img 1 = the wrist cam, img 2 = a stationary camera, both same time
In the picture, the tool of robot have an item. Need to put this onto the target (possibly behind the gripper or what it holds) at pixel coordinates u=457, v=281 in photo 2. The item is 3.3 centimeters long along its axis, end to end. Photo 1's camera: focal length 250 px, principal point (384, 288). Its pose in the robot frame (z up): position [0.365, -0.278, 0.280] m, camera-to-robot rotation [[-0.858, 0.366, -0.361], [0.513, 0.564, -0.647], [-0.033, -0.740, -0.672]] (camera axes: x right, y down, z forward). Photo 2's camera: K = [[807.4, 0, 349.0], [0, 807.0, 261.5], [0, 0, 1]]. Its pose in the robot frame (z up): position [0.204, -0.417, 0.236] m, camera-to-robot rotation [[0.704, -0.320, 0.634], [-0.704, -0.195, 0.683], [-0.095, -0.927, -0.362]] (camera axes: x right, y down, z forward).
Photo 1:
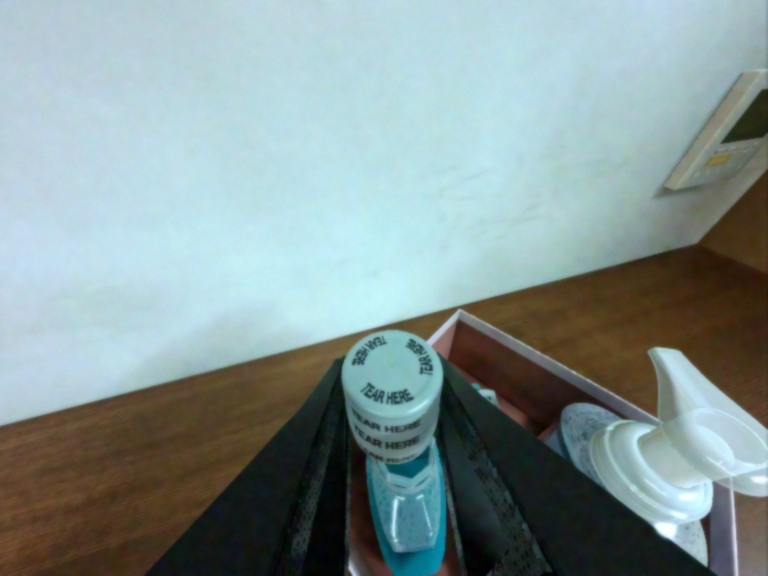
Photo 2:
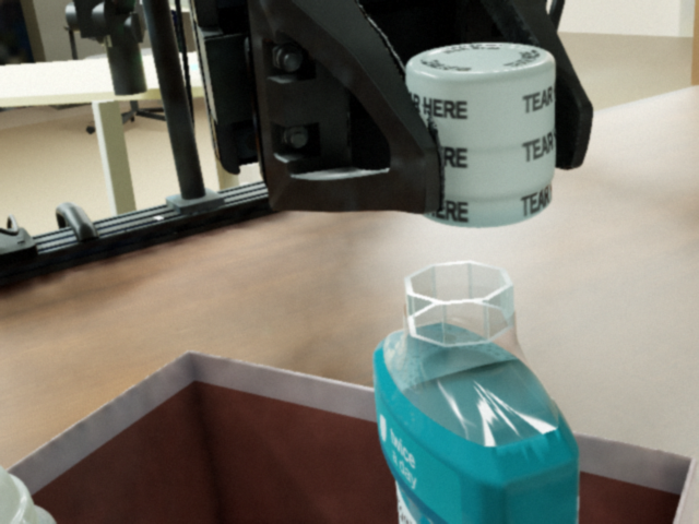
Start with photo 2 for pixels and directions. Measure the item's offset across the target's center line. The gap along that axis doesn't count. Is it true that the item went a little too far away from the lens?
No
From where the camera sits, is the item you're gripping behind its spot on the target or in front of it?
In front
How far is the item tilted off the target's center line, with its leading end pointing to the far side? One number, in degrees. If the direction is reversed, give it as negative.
5
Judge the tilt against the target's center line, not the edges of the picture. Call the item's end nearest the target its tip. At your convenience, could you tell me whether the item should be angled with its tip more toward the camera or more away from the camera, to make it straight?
Toward
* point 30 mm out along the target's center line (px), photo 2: (450, 158)
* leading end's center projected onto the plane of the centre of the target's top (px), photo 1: (393, 435)
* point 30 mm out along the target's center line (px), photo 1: (407, 417)
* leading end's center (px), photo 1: (392, 416)
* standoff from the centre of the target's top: 20.2 mm
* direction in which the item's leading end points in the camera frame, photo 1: [0.03, 0.80, 0.60]
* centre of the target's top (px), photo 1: (405, 445)
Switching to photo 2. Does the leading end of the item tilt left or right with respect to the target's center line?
left
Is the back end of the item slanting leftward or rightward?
It slants rightward.
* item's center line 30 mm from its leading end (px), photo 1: (391, 370)
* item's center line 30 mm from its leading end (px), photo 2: (479, 69)
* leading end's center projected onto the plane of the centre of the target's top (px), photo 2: (482, 283)
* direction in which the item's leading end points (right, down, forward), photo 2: [0.07, 0.89, 0.44]
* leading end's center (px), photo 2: (479, 201)
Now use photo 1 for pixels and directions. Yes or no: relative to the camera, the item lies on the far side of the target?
Yes
